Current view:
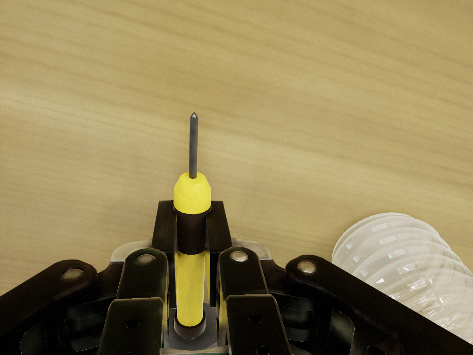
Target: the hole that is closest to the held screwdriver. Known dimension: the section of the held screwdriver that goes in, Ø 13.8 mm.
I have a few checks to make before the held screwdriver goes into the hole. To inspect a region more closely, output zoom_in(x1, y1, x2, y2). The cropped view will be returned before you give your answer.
zoom_in(100, 205, 250, 355)
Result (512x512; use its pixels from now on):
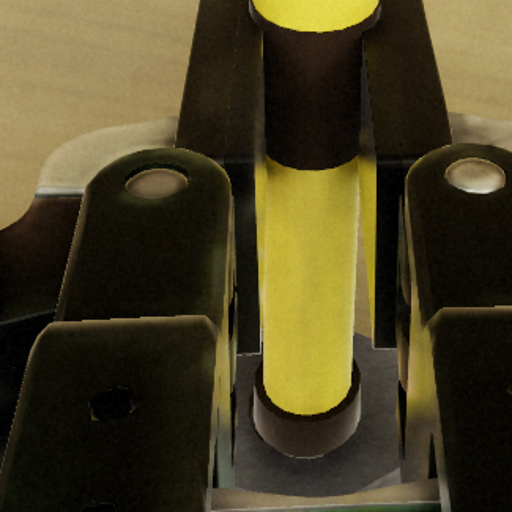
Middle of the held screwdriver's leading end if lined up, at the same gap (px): (306, 396)
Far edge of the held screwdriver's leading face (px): (308, 389)
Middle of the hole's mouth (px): (305, 407)
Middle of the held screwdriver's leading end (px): (306, 426)
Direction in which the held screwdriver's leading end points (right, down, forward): [-0.07, 0.86, 0.51]
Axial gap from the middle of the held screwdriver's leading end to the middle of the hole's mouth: 2 mm
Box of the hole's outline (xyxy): [248, 362, 362, 454]
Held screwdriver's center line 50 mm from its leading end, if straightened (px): (317, 128)
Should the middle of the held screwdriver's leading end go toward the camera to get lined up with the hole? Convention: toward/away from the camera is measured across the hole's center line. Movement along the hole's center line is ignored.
No
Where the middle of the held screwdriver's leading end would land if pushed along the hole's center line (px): (306, 437)
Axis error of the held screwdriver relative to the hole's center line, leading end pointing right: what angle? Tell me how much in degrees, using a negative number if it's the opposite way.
1
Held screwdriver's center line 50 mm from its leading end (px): (313, 131)
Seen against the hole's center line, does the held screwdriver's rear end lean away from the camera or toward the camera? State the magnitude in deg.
Toward, 1 degree
